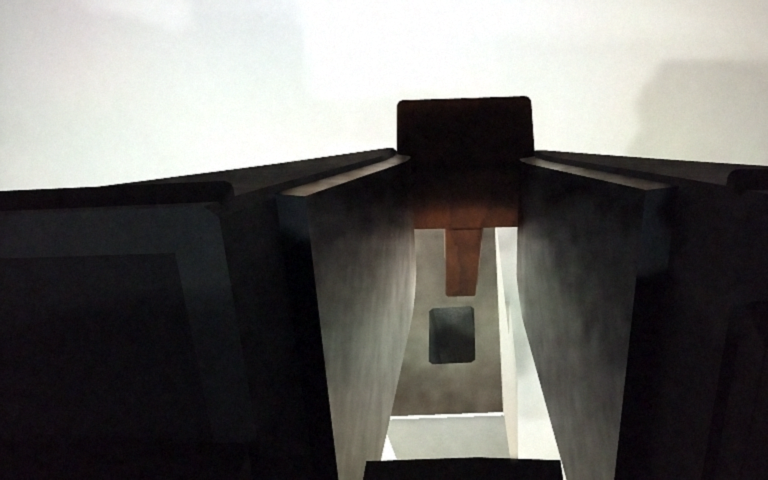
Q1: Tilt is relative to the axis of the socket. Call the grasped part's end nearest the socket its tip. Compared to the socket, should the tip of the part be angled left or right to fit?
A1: Right.
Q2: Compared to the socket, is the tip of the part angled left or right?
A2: Left.
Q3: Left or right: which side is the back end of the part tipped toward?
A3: Right
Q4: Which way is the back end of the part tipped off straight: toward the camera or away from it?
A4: The back end is tipped toward the camera.
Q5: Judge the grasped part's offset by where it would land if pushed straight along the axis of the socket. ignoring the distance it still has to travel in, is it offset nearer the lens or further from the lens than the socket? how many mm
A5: nearer the lens, 2.5 mm
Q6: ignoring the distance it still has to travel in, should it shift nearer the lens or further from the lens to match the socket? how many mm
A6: further from the lens, 2.5 mm
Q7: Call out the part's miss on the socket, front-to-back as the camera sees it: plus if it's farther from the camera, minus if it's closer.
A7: -2.5 mm
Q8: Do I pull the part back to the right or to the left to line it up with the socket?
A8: left
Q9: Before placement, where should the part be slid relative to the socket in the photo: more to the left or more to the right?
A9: It should be slid more to the left.
